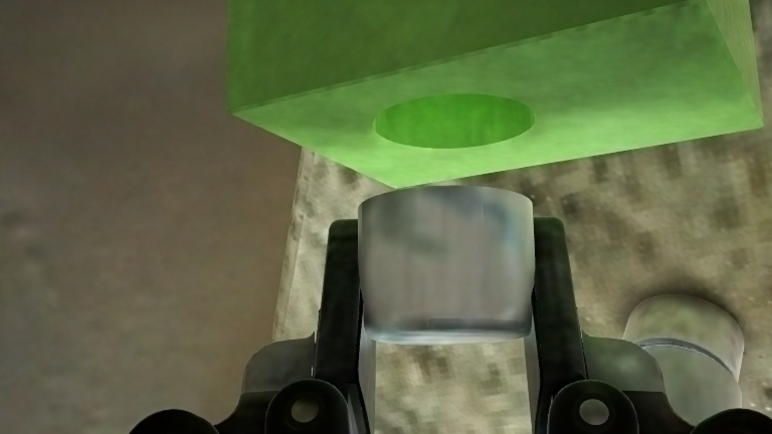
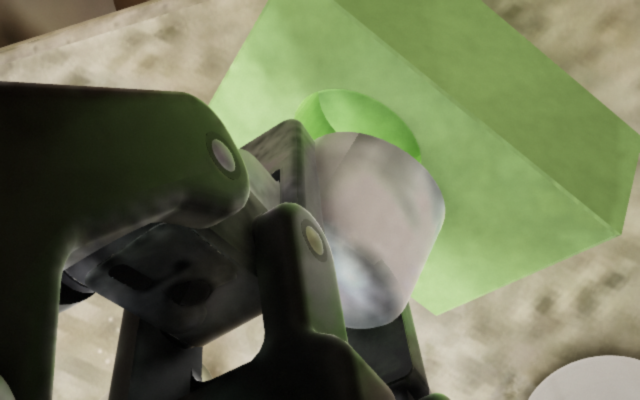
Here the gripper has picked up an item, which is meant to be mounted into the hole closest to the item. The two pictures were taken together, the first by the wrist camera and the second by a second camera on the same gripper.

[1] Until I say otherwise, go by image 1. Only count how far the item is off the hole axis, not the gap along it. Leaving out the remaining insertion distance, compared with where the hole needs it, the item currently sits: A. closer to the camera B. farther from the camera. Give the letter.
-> A
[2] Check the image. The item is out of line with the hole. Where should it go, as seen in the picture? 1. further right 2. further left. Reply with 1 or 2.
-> 1
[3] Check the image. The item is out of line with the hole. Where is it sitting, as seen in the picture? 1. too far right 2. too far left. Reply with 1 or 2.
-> 2
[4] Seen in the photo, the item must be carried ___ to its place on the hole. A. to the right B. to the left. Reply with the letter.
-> A
